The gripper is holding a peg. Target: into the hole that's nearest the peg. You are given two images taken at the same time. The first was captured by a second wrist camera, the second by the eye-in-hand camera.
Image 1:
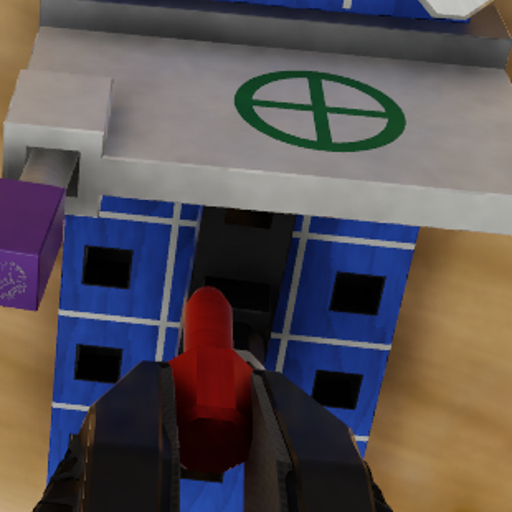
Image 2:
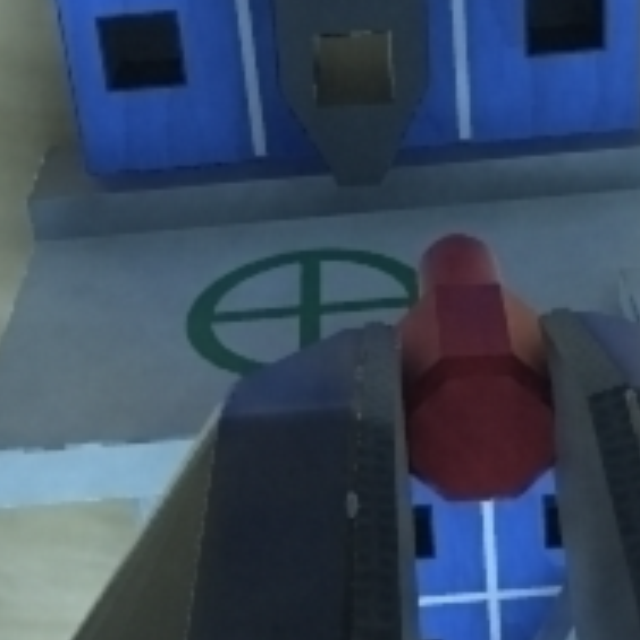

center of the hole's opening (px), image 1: (250, 206)
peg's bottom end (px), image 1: (207, 296)
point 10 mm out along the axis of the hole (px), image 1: (252, 241)
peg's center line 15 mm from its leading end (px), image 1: (208, 374)
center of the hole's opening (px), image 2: (353, 69)
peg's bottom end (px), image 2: (455, 255)
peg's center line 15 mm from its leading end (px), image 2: (468, 346)
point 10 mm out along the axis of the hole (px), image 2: (355, 110)
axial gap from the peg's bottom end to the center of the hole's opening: 0.031 m
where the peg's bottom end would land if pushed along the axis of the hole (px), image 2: (430, 102)
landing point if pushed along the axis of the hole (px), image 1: (208, 179)
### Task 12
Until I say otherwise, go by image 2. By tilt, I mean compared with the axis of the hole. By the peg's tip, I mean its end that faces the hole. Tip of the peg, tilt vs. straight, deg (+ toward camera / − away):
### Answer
-4°
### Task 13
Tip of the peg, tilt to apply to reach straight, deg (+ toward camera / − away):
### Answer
4°
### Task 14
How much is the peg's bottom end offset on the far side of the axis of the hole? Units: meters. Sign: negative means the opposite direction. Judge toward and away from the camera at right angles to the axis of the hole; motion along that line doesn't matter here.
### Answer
0.004
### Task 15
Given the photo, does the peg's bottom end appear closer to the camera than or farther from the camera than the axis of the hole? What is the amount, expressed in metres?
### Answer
0.004 m farther
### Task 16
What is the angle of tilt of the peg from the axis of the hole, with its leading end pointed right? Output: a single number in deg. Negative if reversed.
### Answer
1
